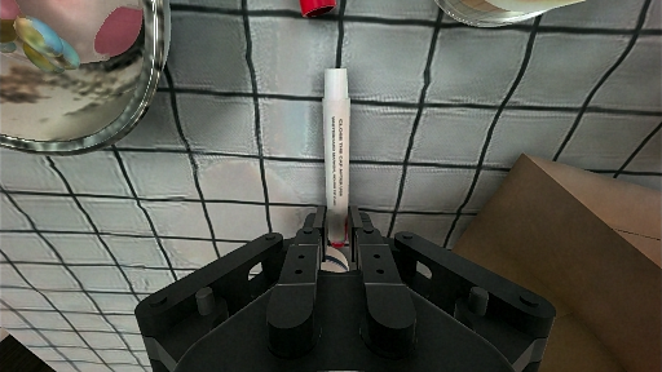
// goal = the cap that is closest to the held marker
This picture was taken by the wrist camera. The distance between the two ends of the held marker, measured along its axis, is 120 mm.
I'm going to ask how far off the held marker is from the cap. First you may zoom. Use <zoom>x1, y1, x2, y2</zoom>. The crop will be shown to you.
<zoom>220, 0, 410, 190</zoom>
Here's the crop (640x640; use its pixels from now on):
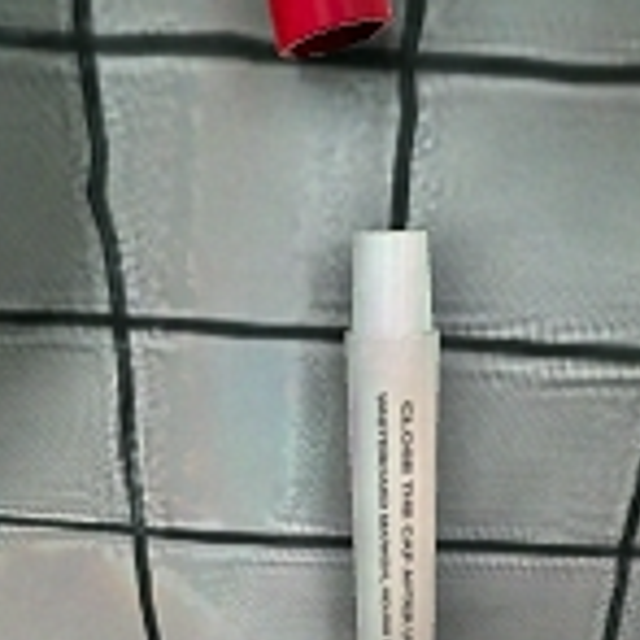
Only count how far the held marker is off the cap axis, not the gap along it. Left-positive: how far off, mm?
-2.2 mm
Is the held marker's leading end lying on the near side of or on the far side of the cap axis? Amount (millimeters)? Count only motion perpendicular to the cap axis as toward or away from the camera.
Hard to tell from this view: probably between 3.0 mm to the near side and 9.0 mm to the far side. I'd look again from closer, or from another side.
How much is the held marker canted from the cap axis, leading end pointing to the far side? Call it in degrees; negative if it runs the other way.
-0.1
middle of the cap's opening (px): x=335, y=39
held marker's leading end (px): x=390, y=231
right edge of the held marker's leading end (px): x=427, y=230
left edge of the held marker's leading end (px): x=354, y=232
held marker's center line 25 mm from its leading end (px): x=392, y=400
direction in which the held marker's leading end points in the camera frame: [-0.02, -0.87, -0.49]
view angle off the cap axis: 80.6°
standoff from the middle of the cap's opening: 24.3 mm
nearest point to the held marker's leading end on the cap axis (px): x=376, y=235
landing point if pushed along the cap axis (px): x=351, y=34
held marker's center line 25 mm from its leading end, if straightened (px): x=423, y=396
